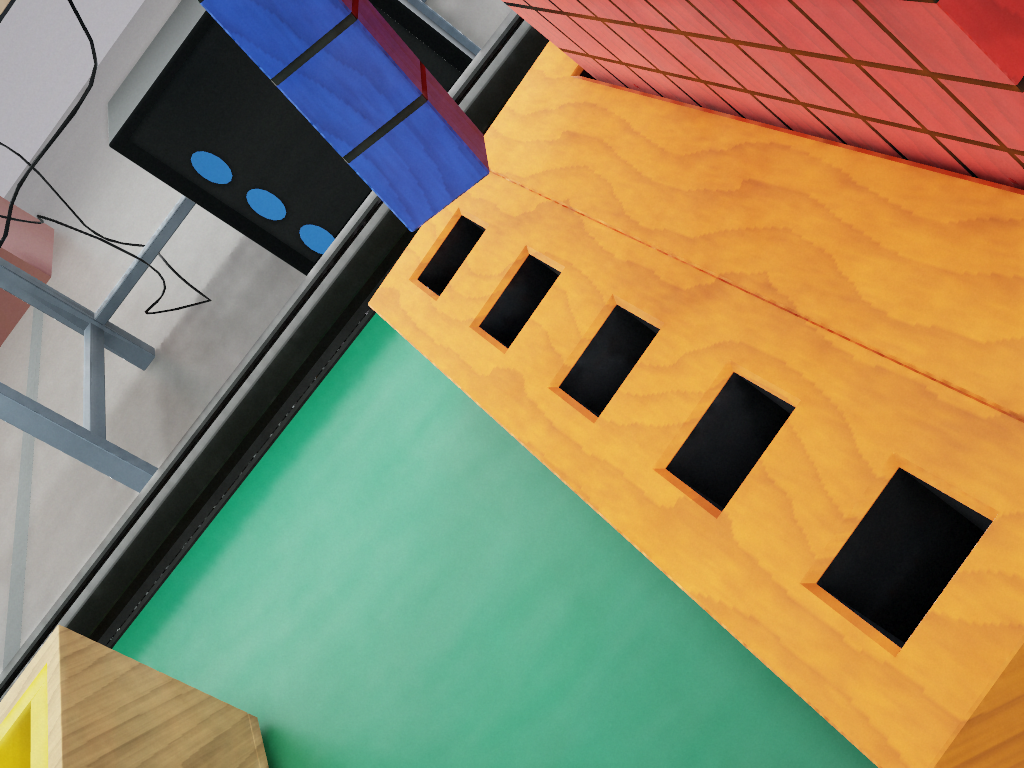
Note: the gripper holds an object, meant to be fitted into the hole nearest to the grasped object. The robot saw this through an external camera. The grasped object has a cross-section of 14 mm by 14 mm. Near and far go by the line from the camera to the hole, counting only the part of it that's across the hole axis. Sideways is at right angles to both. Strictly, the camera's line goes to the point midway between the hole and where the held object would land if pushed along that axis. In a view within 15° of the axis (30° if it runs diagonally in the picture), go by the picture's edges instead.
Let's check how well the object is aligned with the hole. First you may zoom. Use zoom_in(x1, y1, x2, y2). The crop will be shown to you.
zoom_in(200, 0, 800, 600)
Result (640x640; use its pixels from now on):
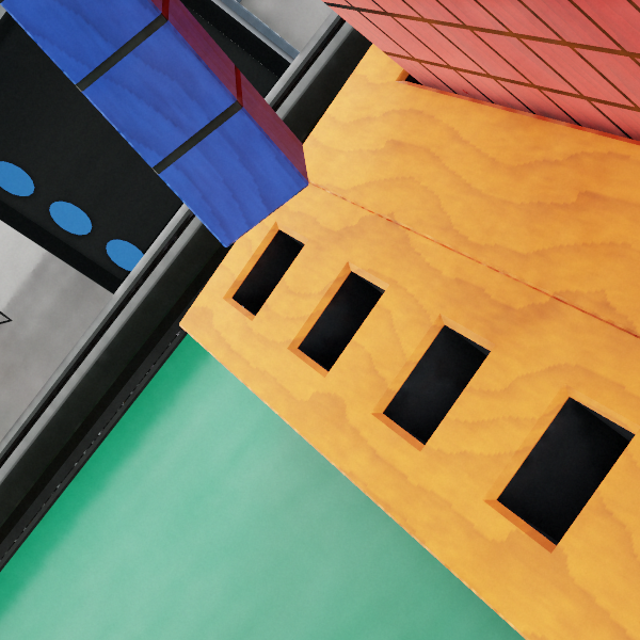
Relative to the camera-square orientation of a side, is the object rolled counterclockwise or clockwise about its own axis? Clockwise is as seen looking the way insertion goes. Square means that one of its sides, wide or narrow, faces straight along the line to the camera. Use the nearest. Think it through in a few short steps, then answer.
Across its leading end, its midline runs from (225, 227) to (306, 164)
Square to the camera, that would run from (226, 231) to (305, 160)
So it's rolled about 13° clockwise
Answer: Clockwise
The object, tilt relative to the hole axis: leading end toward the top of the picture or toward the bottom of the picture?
Down
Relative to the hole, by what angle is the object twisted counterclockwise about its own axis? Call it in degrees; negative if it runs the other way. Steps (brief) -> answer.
Across its leading end, its midline runs from (225, 227) to (306, 164)
Matched to the hole, that would run from (228, 232) to (303, 159)
So it's rolled about 21° clockwise
Answer: -21
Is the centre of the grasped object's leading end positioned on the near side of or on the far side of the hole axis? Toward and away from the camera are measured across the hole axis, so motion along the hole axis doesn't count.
Far side
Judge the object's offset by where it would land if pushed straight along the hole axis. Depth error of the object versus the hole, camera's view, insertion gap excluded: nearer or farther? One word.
farther
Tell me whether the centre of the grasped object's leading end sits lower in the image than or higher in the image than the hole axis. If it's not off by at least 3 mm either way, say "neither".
Higher
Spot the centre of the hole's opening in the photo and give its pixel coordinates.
(430, 380)
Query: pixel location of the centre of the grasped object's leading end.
(265, 196)
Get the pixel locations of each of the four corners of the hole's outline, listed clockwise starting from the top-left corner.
(439, 317), (491, 346), (421, 447), (374, 411)
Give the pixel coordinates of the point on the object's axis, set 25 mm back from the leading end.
(139, 53)
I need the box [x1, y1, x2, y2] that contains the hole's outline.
[374, 317, 491, 447]
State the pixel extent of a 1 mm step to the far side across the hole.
3.6
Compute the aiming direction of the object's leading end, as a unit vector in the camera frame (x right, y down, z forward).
[0.61, 0.65, 0.45]
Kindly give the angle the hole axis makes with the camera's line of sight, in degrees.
60 degrees
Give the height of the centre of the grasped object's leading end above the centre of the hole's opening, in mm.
32.8 mm
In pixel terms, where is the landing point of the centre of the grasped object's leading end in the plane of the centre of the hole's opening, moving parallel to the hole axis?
(439, 324)
